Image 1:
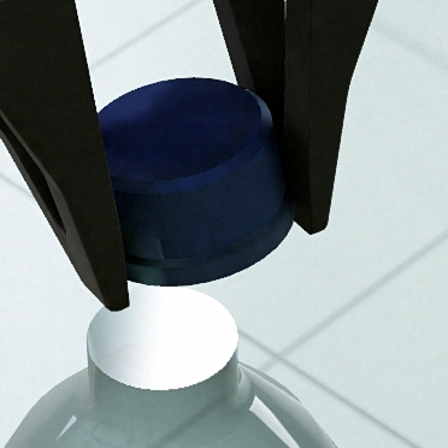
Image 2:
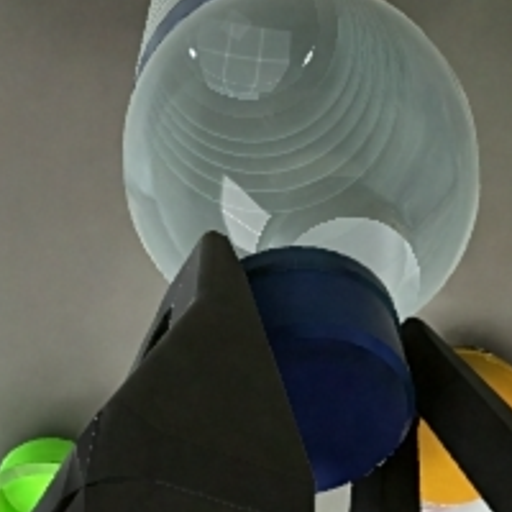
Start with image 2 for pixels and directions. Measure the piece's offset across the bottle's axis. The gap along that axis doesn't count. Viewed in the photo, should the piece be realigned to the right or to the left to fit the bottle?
Right
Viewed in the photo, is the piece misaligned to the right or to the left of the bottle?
Left
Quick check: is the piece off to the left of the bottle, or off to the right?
It's off to the left.
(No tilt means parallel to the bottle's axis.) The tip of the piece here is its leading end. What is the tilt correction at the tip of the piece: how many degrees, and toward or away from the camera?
11° away from the camera
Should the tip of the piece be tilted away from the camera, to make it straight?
Yes
